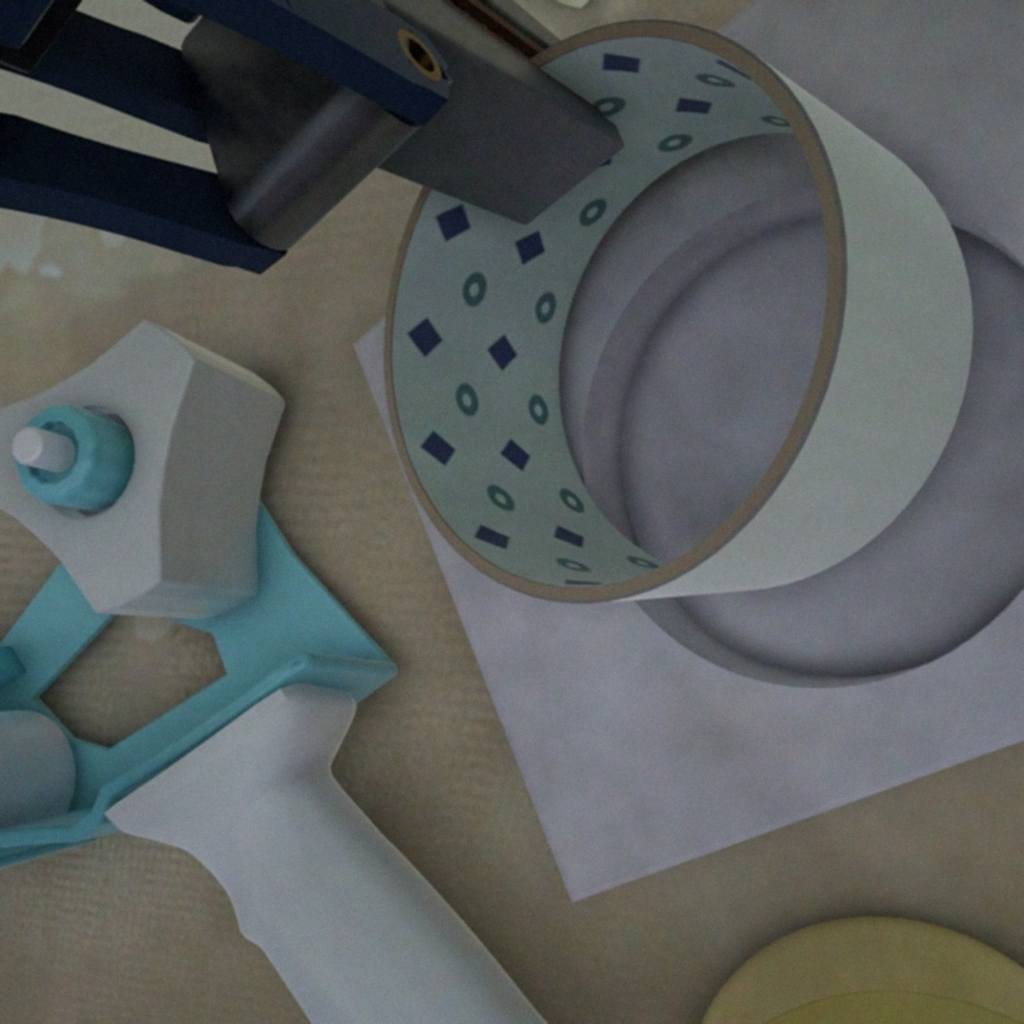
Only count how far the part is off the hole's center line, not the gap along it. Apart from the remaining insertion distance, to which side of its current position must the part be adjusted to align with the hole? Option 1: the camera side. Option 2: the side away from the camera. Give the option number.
1

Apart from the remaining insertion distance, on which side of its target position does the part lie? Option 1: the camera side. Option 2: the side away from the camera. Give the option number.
2

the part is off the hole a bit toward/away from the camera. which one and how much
away, 14 mm

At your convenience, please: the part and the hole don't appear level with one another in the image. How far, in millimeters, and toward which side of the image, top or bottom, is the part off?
Toward the top, 10 mm

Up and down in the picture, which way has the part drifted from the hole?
Up

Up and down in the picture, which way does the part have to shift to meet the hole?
Down

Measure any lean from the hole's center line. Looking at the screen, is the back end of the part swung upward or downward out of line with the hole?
downward

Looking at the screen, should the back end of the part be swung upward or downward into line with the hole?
upward

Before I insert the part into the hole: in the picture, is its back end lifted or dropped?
Dropped

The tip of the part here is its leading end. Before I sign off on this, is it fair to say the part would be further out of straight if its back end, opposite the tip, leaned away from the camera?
Yes

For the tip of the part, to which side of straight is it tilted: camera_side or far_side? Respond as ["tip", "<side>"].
["tip", "camera_side"]
